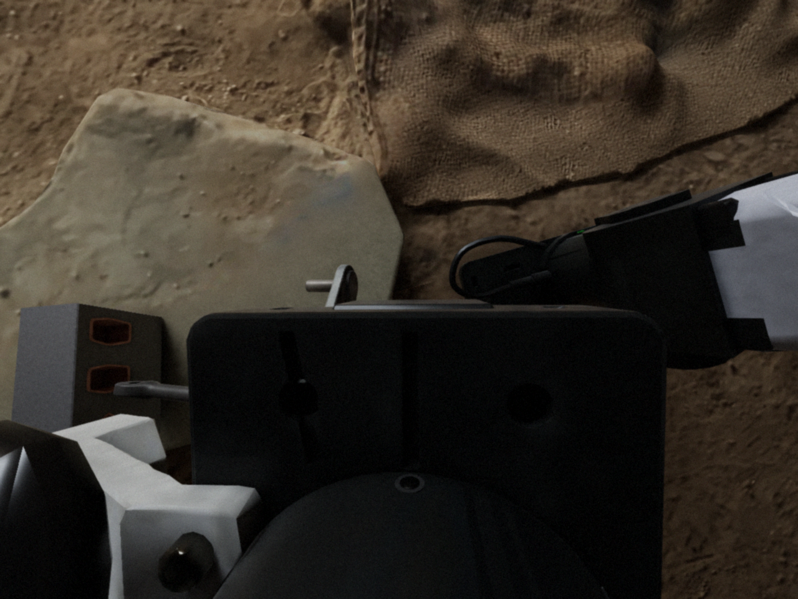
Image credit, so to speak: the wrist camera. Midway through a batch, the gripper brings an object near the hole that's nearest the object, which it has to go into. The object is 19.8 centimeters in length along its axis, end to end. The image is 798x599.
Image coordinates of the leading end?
(122, 387)
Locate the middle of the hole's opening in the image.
(110, 378)
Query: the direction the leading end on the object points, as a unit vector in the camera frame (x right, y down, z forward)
[-0.99, -0.01, 0.17]
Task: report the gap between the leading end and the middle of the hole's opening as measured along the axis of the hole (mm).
11 mm
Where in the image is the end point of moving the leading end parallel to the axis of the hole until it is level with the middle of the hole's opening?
(101, 389)
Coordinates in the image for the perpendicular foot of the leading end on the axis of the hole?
(130, 376)
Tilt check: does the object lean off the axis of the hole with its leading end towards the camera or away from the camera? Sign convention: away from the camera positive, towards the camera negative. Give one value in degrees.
13
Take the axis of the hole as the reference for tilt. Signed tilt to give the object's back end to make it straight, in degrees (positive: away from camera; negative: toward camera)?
+13°
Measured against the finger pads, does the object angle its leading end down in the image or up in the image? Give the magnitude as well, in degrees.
Up, 1°
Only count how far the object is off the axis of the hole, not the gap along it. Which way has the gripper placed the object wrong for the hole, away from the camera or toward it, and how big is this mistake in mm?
Toward the camera, 5 mm.
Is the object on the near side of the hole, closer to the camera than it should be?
Yes
